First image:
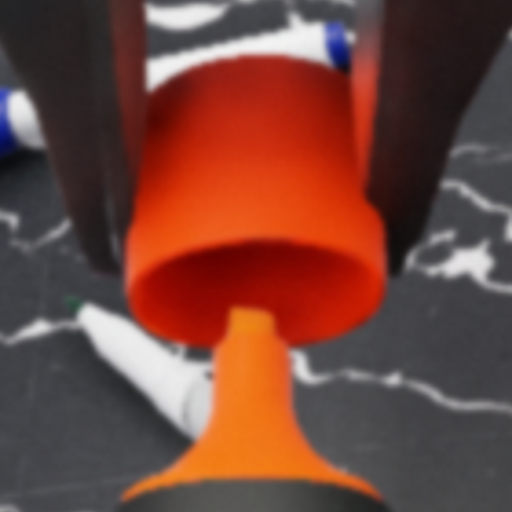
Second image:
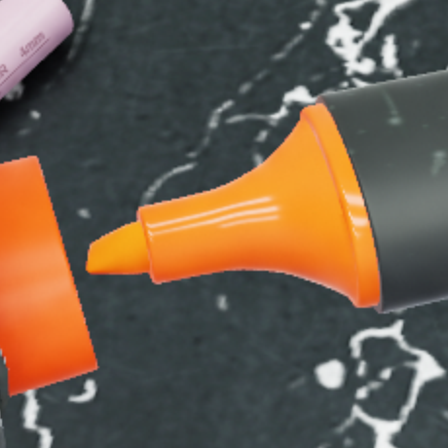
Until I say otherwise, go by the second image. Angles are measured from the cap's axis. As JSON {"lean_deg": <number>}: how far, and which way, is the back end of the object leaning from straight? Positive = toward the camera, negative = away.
{"lean_deg": -2.1}
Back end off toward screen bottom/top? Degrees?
Toward screen bottom, 3.4°
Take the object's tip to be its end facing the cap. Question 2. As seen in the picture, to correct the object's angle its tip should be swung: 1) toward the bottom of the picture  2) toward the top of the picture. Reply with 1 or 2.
1
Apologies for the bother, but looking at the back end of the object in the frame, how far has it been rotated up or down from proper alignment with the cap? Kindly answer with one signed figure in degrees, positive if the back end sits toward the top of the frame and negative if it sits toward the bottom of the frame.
-3.4°
